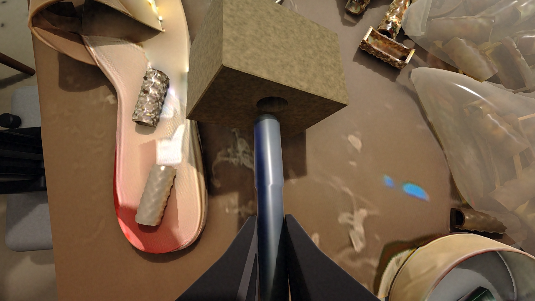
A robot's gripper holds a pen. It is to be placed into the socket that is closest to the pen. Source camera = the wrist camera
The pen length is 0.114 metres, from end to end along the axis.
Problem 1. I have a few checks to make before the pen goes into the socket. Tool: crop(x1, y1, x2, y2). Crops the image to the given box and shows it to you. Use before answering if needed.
crop(230, 80, 390, 240)
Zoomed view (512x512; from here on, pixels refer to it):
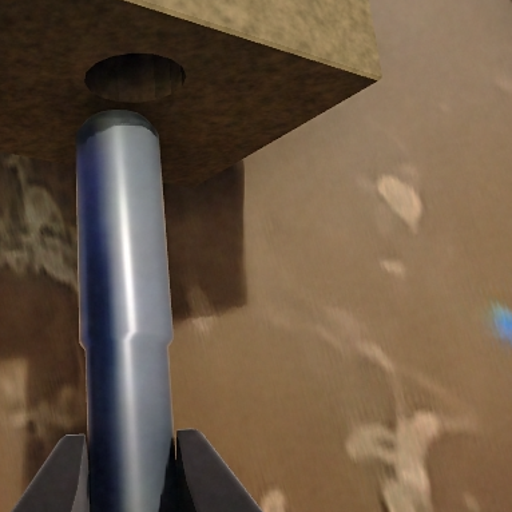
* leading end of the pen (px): (116, 123)
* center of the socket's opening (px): (135, 79)
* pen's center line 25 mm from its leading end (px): (123, 277)
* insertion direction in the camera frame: [-0.05, -0.94, 0.33]
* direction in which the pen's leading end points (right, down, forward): [-0.04, -0.94, 0.34]
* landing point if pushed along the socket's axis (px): (115, 108)

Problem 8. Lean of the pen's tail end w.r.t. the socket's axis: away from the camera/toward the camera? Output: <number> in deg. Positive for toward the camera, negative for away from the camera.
1.1

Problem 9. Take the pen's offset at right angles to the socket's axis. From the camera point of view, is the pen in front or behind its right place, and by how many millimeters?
Behind, 9.0 mm

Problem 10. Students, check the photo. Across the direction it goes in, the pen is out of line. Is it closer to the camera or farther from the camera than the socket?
Farther
